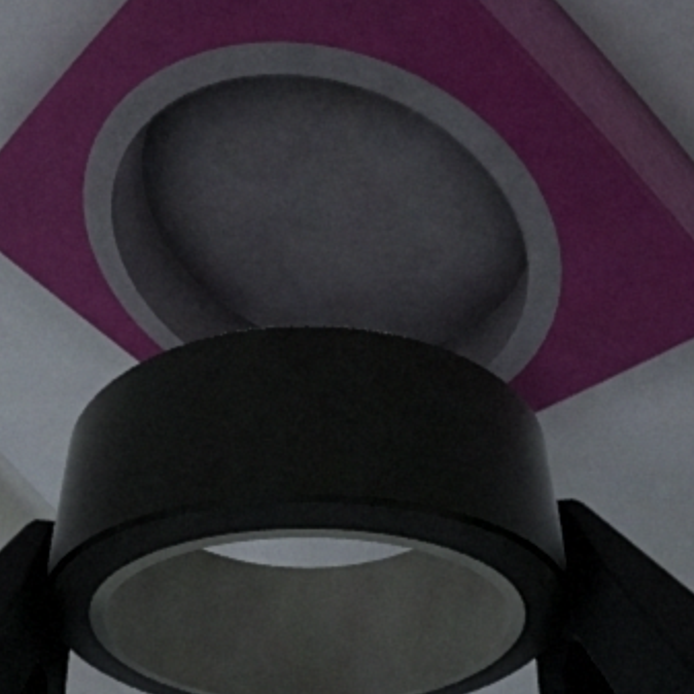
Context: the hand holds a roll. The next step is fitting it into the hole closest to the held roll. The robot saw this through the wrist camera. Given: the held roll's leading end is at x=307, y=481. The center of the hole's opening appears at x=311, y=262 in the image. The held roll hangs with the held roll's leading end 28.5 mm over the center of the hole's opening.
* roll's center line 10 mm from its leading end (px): x=307, y=564
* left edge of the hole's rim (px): x=111, y=195
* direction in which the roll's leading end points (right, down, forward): [0.02, -0.73, 0.69]
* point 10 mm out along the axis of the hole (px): x=290, y=318
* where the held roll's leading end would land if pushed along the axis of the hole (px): x=364, y=302
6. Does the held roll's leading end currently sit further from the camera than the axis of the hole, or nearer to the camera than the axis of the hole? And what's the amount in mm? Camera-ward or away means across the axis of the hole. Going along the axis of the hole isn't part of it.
further, 3.5 mm
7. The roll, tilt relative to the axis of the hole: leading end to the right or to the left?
left
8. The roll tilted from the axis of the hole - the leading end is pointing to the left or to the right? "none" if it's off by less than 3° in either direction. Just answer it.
left
